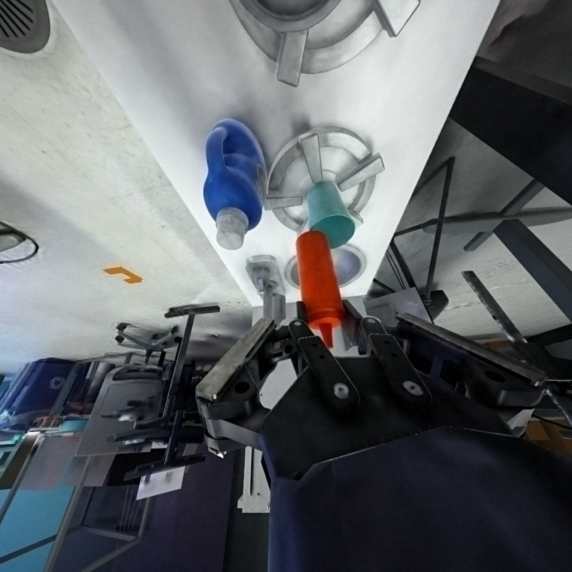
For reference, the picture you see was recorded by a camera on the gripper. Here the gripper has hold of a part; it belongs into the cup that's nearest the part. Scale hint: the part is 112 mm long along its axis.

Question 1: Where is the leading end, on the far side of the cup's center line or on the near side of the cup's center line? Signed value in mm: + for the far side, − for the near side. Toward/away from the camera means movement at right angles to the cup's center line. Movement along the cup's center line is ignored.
0.7

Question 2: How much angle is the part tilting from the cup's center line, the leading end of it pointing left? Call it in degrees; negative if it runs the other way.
0

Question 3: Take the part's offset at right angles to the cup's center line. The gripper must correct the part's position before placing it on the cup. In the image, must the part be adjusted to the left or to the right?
To the right

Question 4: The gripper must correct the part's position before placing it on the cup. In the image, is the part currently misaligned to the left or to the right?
To the left

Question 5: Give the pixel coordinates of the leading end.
(311, 242)

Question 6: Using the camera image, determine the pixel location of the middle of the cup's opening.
(331, 233)

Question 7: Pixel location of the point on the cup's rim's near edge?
(329, 216)

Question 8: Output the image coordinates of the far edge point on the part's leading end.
(314, 253)

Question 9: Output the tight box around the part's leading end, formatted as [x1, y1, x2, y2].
[295, 229, 328, 253]

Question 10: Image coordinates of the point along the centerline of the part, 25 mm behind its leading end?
(314, 260)

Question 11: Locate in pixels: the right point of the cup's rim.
(354, 228)

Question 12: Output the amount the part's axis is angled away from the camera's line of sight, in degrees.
45

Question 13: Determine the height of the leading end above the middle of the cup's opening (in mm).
4.7

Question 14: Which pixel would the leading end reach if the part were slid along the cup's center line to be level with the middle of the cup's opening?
(311, 239)
